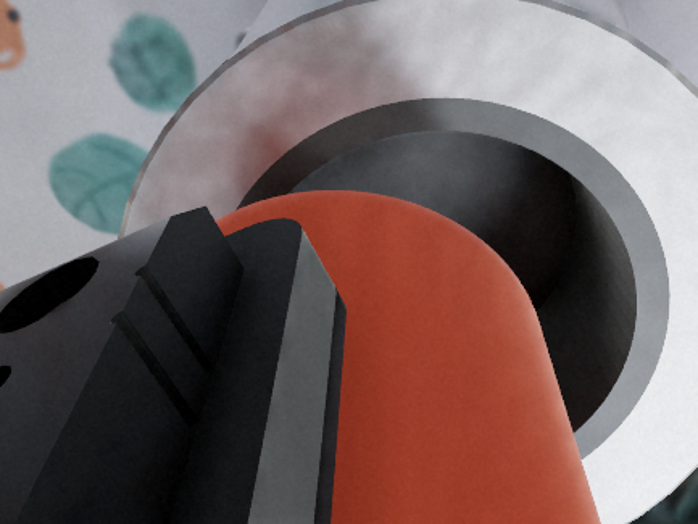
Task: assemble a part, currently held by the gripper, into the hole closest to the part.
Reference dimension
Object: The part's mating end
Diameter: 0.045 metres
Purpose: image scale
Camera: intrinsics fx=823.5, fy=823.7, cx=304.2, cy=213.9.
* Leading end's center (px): [332, 368]
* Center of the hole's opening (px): [431, 322]
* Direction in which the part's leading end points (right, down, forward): [0.08, -0.45, 0.89]
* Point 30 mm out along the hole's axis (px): [451, 480]
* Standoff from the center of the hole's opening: 12.0 mm
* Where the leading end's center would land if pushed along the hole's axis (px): [338, 317]
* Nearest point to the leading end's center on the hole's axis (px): [438, 373]
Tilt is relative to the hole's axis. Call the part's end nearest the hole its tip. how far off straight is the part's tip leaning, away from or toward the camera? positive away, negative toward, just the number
-7°
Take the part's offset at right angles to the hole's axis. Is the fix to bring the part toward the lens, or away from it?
Away from the lens, 0.6 mm.
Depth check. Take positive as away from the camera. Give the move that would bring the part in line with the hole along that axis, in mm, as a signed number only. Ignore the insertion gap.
+0.6
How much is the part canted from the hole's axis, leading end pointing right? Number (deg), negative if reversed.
0
